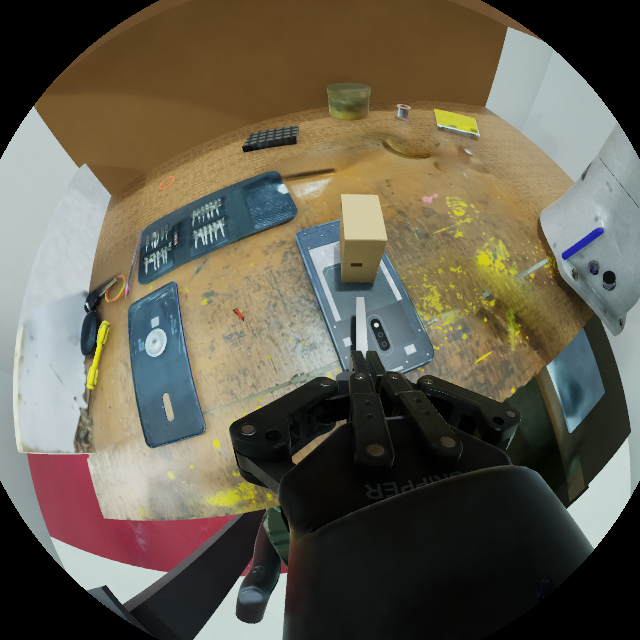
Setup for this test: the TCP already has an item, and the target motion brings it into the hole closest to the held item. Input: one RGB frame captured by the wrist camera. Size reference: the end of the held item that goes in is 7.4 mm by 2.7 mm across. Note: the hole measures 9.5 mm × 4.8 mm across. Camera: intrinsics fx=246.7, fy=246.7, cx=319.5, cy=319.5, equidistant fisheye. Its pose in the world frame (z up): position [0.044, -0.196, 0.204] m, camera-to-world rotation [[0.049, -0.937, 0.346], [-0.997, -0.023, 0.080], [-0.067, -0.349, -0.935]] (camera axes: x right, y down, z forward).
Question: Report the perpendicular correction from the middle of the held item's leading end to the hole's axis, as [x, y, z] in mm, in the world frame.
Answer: [0.0, 0.9, 2.2]
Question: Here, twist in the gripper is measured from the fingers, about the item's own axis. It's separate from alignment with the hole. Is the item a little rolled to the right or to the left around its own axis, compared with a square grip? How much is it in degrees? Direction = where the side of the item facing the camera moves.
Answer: Can't tell exactly from this view: probably between 45° left and 2° right. A closer look or another angle would help.
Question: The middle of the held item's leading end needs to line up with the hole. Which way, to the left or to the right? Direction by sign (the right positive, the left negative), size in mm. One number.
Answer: -0.6
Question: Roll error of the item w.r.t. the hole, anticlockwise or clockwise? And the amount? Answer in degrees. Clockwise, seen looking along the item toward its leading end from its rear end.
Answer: Can't tell exactly from this view: probably between 13° clockwise and 34° anticlockwise. A closer look or another angle would help.
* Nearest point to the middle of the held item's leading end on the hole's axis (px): [359, 296]
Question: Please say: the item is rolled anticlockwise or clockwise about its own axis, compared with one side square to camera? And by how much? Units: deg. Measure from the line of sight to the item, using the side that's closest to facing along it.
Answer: Can't tell exactly from this view: probably between 21° clockwise and 26° anticlockwise. A closer look or another angle would help.
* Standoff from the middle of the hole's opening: 28.0 mm
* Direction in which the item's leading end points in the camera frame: [0.02, -0.95, 0.31]
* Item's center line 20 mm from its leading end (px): [361, 322]
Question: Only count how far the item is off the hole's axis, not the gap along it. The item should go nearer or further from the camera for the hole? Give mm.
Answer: Nearer, 2.3 mm.
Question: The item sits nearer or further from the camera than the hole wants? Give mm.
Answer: Further, 2.3 mm.
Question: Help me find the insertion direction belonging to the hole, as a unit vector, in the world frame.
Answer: [1.00, 0.05, 0.00]
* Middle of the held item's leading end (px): [360, 297]
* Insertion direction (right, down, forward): [0.00, -0.94, 0.35]
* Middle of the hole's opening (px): [356, 264]
